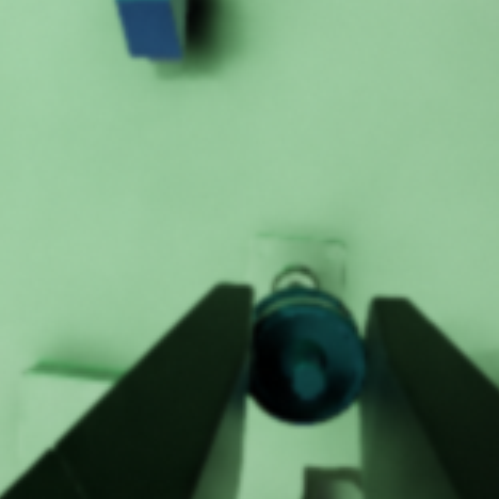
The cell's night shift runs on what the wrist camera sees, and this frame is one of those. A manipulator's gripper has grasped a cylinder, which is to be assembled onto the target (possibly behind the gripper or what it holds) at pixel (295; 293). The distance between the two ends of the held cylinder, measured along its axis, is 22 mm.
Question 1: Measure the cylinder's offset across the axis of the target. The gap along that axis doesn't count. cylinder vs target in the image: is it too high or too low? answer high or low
low
